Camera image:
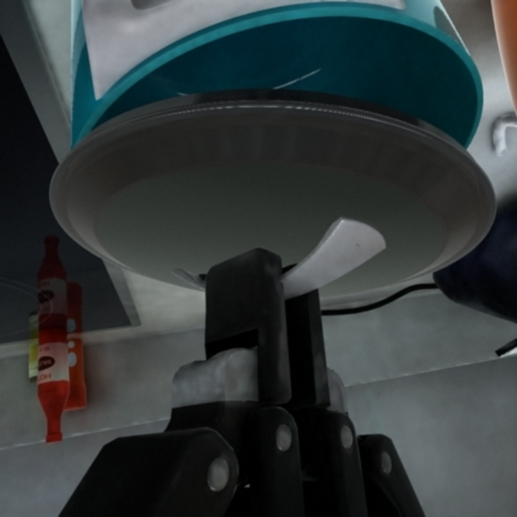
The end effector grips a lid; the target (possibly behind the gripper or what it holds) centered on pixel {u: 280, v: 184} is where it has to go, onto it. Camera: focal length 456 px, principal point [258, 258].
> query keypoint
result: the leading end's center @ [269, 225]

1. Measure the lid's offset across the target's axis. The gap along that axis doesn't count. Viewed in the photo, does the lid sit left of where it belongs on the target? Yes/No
Yes
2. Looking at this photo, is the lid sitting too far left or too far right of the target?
It's sitting too far left.
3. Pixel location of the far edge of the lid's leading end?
[286, 284]
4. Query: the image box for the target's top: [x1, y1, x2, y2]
[69, 9, 484, 264]
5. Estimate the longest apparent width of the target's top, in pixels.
422 px
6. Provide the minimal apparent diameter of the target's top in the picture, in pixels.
238 px
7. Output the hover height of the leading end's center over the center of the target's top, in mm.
12 mm
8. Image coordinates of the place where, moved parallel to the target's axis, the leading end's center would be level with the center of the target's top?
[261, 187]
